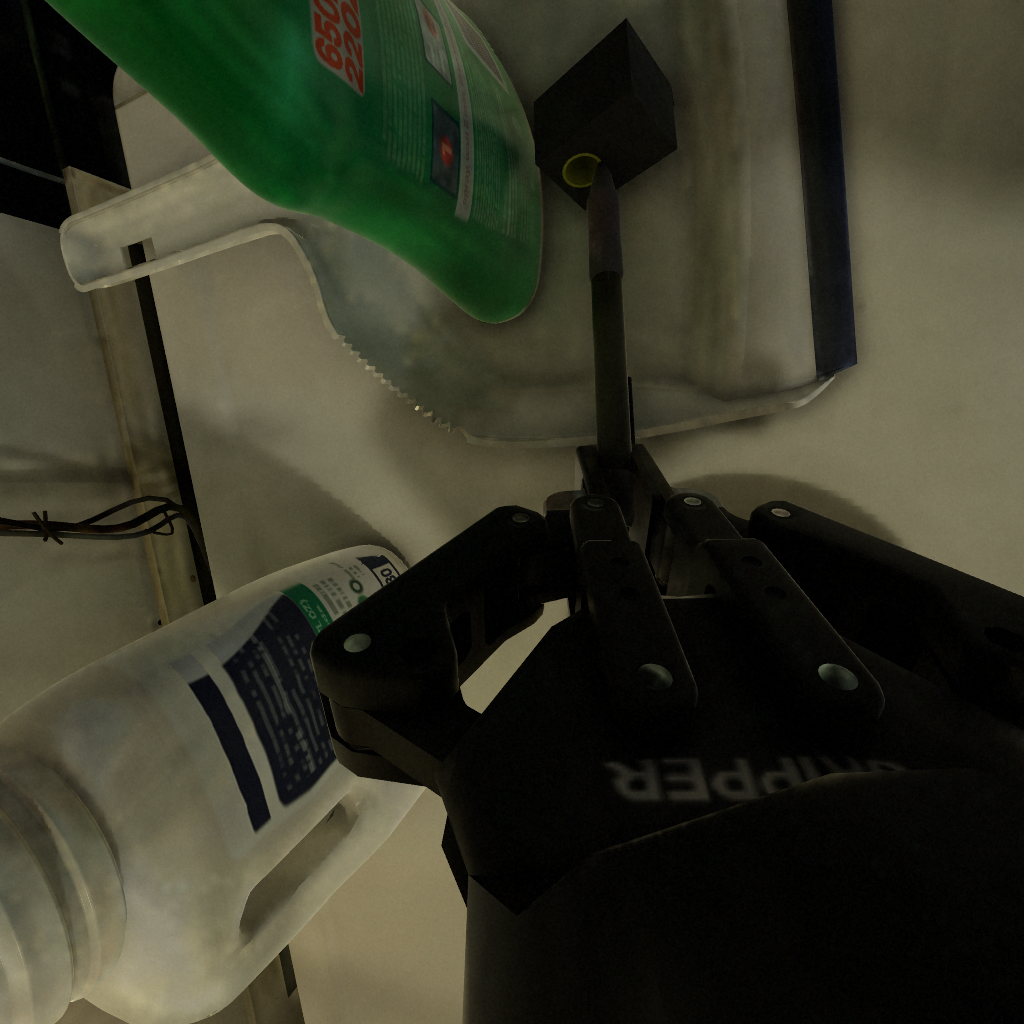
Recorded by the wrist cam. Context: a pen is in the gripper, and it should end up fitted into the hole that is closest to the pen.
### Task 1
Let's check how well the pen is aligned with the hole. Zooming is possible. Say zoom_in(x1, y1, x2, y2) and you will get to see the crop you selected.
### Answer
zoom_in(500, 70, 700, 270)
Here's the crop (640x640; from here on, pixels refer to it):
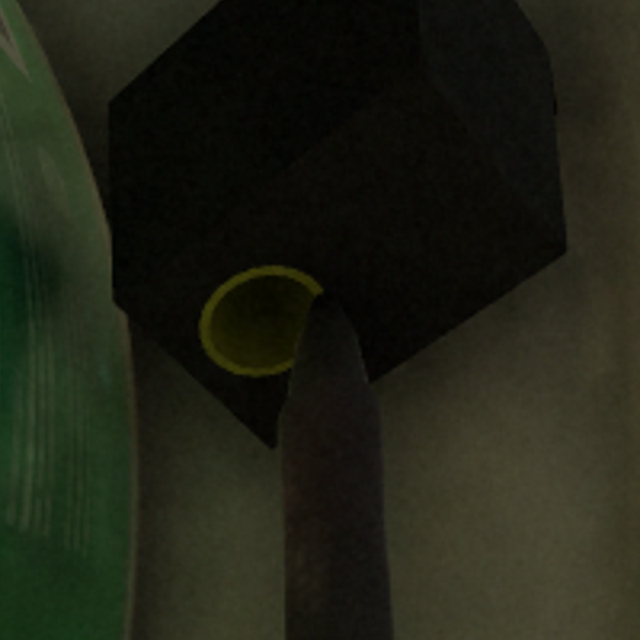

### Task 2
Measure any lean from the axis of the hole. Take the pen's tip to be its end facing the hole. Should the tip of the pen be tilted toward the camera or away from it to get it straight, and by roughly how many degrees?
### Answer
Toward the camera, 2°

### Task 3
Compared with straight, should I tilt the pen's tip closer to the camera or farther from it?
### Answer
Closer to the camera.

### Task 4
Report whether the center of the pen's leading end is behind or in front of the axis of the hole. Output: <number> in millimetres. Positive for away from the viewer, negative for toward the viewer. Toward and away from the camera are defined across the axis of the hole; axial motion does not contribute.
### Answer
-3.2

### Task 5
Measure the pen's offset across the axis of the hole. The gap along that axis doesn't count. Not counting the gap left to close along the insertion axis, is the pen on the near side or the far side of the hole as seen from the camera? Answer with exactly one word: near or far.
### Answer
near

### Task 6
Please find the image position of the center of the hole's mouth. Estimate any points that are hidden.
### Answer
(264, 323)

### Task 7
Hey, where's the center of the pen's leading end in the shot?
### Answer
(323, 302)

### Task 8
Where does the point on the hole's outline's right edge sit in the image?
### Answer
(320, 313)

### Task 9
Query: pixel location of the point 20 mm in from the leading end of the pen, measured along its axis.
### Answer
(330, 452)

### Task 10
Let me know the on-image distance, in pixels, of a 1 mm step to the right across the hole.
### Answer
9.1

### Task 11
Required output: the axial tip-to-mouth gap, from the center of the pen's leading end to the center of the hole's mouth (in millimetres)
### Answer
1.8

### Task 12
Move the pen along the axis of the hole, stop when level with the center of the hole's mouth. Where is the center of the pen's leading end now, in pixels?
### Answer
(323, 288)

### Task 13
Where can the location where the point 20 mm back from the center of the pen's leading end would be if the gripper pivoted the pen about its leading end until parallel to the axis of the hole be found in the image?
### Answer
(333, 456)
